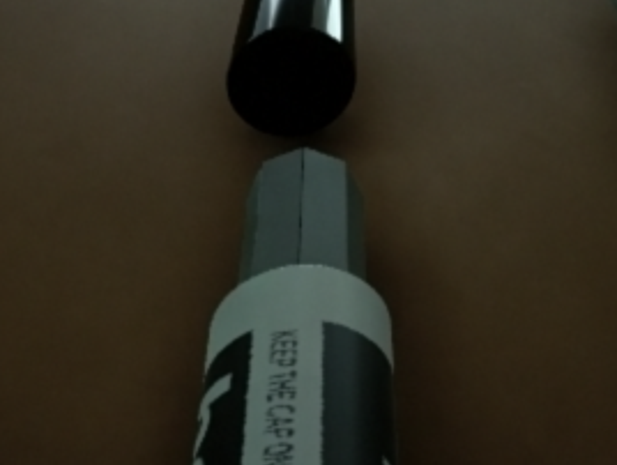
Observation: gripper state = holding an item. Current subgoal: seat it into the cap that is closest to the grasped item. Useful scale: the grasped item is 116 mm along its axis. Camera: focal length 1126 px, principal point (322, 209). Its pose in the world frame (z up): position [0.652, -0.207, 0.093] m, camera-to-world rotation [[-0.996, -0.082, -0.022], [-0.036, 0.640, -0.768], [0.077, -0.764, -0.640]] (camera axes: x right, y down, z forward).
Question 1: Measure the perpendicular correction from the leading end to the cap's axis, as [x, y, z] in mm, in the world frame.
[3.0, 0.0, 1.7]

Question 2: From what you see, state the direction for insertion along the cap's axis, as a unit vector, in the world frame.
[0.00, -1.00, 0.00]

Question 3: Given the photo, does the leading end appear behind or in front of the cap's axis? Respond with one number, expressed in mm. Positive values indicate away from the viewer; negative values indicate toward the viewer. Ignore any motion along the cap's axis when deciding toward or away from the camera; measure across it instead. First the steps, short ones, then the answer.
Leading end at (305, 196), cap at (290, 84)
Gap along the axis ≈ 21.0 mm
Pushed straight in, it lands at (312, 97)
Its miss has a component of 10.8 px away from the viewer
Scale that way ≈ 6.3 px/mm
Offset = 10.8 / 6.3 = 1.7 mm
So: +1.7

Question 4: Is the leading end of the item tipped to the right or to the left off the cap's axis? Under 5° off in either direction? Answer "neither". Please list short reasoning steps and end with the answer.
Leading end at (305, 196)
30 mm back along its center line: (298, 368)
If it were straight, that would be at (290, 387)
The difference has a component of 6.2 px to the right
At about 10.24 px/mm, that's 6.2 / 10.24 = 0.6 mm
Its rear end leans asin(0.6 / 30) = 1° that way, so its leading end points to the left
So: neither

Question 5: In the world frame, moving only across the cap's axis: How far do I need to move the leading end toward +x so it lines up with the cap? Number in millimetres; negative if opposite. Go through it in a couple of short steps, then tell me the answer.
Move to the right ≈ -3.0 mm, along [-1.00, 0.00, -0.01]
Move away from the viewer ≈ -1.7 mm, along [0.01, 0.00, -1.00]
x: -3.0 × -1.0 + -1.7 × 0.01 = 3.0 mm
So: +3.0

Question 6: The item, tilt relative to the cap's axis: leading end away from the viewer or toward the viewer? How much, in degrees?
Away, 5°

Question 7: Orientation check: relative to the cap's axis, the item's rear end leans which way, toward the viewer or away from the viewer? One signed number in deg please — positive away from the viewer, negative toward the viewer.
-5
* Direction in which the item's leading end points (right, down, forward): [0.01, -0.57, 0.82]
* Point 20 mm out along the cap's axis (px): (281, 177)
